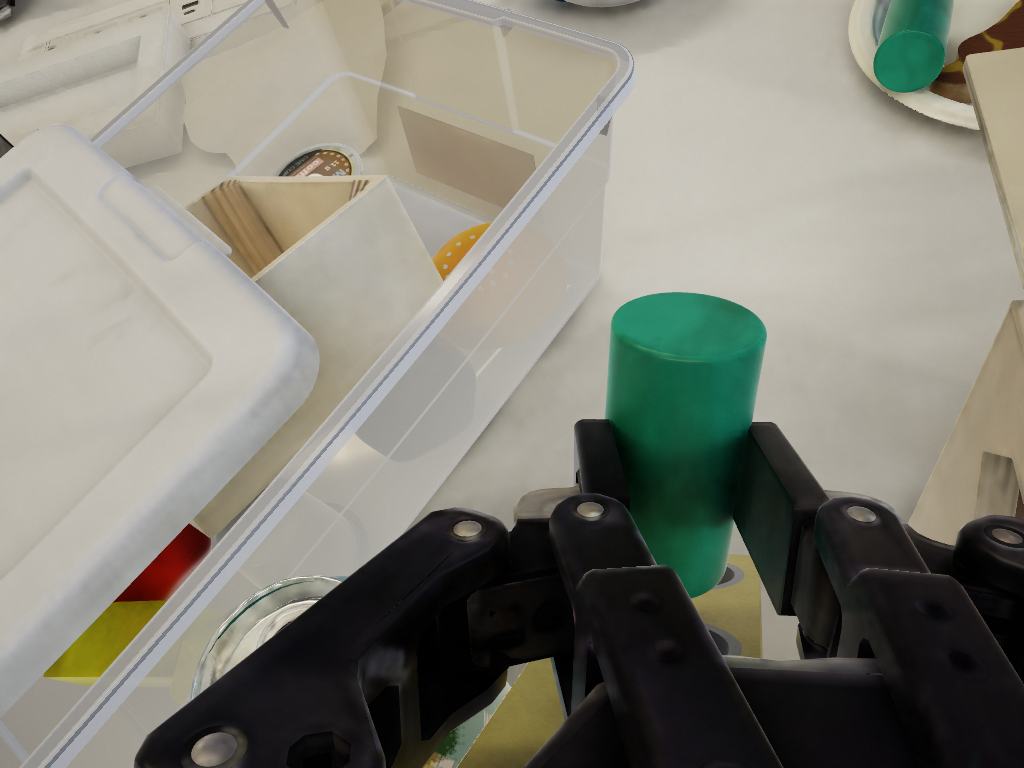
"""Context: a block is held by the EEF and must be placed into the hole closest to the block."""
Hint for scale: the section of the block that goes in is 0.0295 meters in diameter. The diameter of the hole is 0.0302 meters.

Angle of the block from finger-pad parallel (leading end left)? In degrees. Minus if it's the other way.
-0.6
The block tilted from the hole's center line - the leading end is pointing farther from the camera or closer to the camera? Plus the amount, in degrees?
27.0 degrees farther
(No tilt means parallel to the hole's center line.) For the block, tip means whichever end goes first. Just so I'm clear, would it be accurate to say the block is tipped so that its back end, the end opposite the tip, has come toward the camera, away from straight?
Yes
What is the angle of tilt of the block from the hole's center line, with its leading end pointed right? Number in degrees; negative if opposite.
-5.7
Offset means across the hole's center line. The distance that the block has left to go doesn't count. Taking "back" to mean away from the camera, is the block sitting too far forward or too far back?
too far back
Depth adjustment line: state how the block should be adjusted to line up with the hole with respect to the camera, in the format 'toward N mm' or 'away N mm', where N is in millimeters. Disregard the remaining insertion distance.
toward 5 mm
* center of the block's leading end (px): [660, 556]
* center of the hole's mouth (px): [659, 643]
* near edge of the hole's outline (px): [659, 671]
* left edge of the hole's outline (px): [591, 641]
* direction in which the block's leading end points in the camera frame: [0.01, 0.86, 0.51]
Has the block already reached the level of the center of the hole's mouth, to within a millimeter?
no
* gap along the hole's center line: 19 mm
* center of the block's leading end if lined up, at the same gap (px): [657, 562]
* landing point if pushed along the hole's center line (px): [662, 635]
